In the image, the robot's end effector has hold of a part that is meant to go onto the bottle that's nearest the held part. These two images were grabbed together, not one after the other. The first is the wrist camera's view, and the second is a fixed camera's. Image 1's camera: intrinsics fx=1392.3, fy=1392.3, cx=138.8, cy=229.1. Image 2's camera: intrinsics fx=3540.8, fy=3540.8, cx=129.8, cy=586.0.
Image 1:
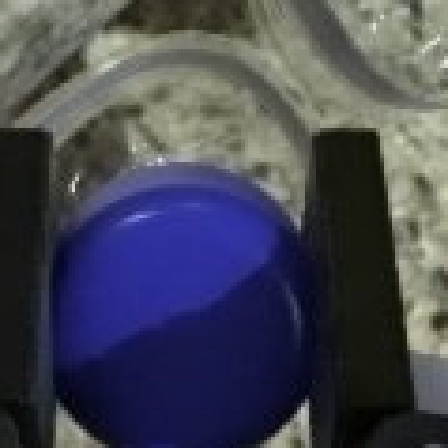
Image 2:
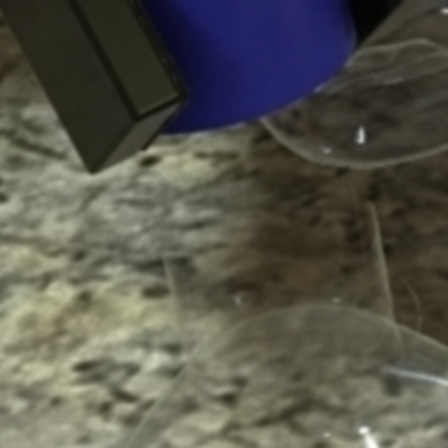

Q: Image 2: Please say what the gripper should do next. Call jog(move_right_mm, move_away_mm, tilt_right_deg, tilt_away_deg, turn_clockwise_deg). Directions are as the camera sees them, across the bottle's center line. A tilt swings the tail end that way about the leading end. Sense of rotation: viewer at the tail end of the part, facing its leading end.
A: jog(1.6, -3.8, 3, -7, 0)
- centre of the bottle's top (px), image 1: (179, 249)
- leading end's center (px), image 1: (180, 294)
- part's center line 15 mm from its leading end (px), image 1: (181, 326)
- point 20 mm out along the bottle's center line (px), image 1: (182, 259)
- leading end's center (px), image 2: (222, 68)
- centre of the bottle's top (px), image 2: (269, 235)
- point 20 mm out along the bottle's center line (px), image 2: (241, 92)
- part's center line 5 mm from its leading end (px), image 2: (212, 29)
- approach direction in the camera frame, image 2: [0.18, 0.74, 0.64]
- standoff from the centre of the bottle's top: 21.3 mm
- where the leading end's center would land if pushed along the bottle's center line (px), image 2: (252, 220)
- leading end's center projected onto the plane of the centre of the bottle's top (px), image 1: (177, 280)

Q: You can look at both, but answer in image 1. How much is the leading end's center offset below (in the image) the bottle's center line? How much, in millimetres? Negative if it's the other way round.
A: 4.1

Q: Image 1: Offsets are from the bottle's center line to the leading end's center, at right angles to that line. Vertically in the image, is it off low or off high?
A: Low
